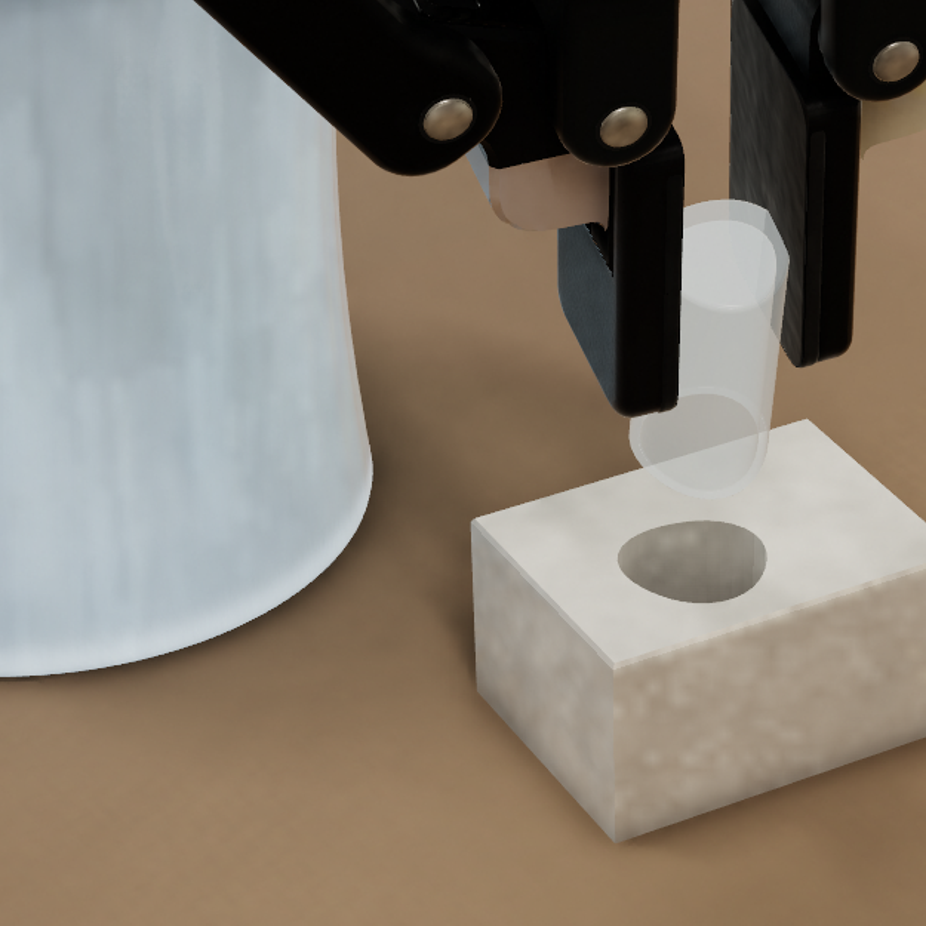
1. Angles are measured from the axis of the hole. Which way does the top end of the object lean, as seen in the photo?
Right

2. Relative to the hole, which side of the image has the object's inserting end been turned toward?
Left

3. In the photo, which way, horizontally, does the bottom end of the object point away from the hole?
Left

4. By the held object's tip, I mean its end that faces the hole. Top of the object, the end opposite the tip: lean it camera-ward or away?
Away

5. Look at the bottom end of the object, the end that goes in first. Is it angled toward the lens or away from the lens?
away

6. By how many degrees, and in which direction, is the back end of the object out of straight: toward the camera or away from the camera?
23°, toward the camera

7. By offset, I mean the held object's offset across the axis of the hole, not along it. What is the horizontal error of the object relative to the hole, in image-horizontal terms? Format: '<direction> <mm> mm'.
right 0.7 mm

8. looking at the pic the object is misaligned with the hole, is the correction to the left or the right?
to the left
